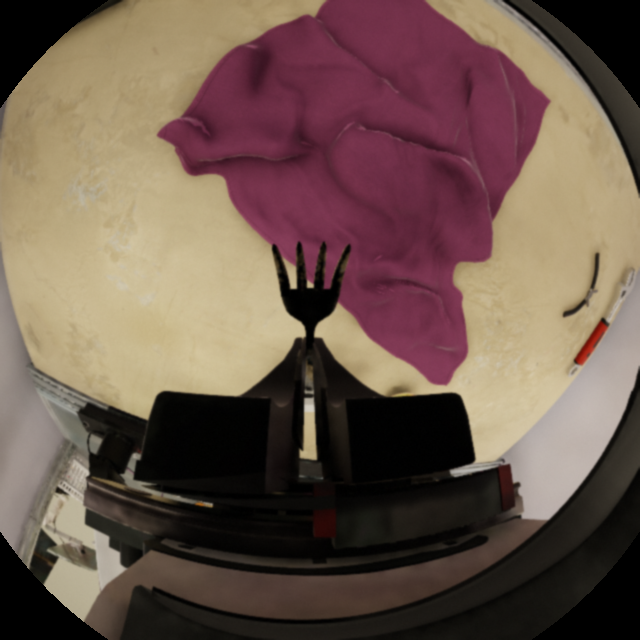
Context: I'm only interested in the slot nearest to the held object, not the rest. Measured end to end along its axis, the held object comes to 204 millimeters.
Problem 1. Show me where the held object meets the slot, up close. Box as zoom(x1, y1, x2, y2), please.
zoom(260, 350, 360, 450)
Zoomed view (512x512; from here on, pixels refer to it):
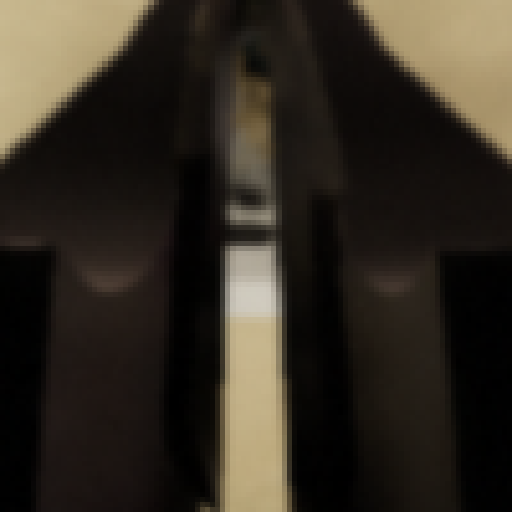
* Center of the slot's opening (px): (244, 233)
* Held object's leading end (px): (253, 209)
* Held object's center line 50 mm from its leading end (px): (254, 144)
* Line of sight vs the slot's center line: 14°
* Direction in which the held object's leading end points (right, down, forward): [-0.04, 0.46, 0.89]
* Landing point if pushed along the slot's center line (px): (253, 209)

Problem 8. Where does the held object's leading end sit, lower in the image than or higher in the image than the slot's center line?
Higher

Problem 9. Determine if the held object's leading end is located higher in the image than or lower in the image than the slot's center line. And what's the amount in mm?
Higher, 4.8 mm

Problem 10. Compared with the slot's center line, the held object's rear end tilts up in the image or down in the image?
Down

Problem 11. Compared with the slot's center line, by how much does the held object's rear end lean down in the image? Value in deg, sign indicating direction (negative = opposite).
3
